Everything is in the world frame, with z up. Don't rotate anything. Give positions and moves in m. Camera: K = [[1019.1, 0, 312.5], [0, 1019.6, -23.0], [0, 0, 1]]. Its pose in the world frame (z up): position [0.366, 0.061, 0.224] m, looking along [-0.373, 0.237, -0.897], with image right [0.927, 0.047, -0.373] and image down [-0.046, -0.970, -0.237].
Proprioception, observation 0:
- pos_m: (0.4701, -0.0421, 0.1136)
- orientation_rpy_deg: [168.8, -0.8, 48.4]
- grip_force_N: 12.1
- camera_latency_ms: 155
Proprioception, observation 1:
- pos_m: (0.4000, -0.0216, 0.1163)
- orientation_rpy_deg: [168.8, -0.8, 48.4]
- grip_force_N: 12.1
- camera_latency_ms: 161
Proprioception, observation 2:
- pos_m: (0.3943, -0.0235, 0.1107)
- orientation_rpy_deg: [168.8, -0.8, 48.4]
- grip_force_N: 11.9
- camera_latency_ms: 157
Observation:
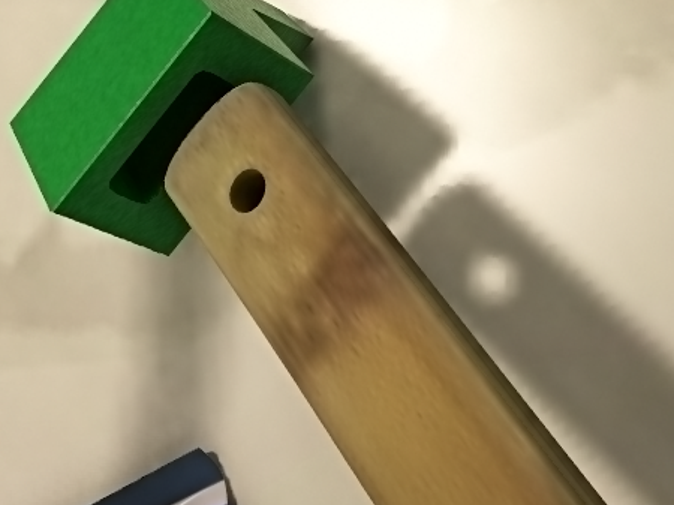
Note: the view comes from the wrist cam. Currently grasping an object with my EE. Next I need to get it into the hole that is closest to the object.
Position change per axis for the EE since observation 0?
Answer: (-0.0758, 0.0186, -0.0029)
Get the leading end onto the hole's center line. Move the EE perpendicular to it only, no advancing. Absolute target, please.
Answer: (0.3898, -0.0273, 0.1131)
